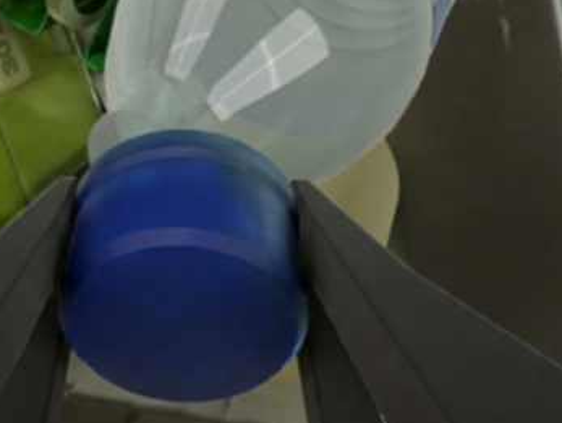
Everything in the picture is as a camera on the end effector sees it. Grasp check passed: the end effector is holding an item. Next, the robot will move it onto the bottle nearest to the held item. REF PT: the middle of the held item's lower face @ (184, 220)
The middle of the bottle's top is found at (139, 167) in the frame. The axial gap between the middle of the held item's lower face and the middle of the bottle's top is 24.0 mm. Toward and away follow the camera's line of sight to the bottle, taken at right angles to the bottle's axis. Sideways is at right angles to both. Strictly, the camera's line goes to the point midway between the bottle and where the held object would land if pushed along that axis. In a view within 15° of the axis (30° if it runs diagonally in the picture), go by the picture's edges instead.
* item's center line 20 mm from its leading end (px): (181, 330)
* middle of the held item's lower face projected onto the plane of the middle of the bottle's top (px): (242, 145)
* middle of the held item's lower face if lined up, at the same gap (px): (72, 236)
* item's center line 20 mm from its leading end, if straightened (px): (117, 307)
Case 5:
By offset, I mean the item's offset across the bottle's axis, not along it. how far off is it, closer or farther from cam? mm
closer, 22.4 mm
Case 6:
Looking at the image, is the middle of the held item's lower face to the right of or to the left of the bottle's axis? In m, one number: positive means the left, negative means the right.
-0.0121
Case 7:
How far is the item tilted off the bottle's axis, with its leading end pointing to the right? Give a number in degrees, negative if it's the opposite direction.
-24
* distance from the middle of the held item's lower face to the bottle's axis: 0.0255 m
